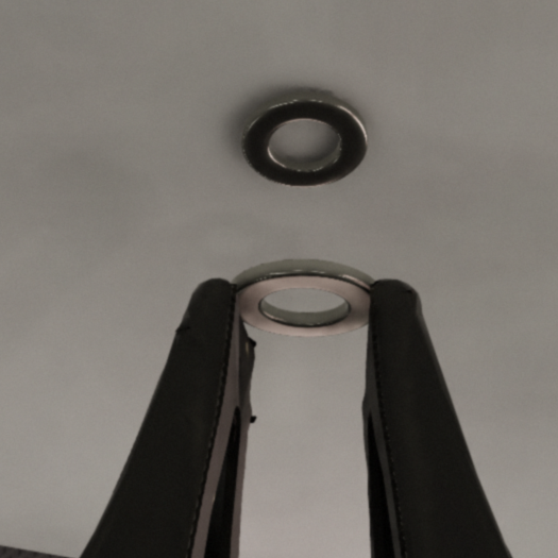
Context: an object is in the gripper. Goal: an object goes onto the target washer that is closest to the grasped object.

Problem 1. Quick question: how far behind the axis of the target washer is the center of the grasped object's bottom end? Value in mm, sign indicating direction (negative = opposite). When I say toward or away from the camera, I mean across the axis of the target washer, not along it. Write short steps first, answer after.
Leading end at (304, 294), target washer at (304, 147)
Gap along the axis ≈ 28.8 mm
Pushed straight on, it lands at (302, 135)
Its miss has a component of 12.5 px toward the viewer
Scale that way ≈ 4.62 px/mm
Offset = 12.5 / 4.62 = 2.7 mm
=> -2.7
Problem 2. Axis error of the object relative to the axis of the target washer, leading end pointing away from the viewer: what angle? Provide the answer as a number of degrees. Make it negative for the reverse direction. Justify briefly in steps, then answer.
Leading end at (304, 294)
10 mm back along its center line: (303, 369)
If it were straight, that would be at (305, 364)
The difference has a component of 6.1 px away from the viewer
At about 4.11 px/mm, that's 6.1 / 4.11 = 1.5 mm
Its back end leans asin(1.5 / 10) = 9° that way, so its leading end points toward the viewer
=> -9
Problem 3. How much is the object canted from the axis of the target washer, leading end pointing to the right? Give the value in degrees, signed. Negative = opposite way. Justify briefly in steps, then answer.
Leading end at (304, 294)
10 mm back along its center line: (303, 369)
If it were straight, that would be at (305, 364)
The difference has a component of 2.2 px to the left
At about 8.36 px/mm, that's 2.2 / 8.36 = 0.3 mm
Its back end leans asin(0.3 / 10) = 2° that way, so its leading end points to the right
=> 2
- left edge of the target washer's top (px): (240, 148)
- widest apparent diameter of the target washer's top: 128 px
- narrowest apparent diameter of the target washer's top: 89 px
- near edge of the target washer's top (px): (303, 99)
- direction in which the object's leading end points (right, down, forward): [0.05, -0.84, 0.54]
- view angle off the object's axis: 65°
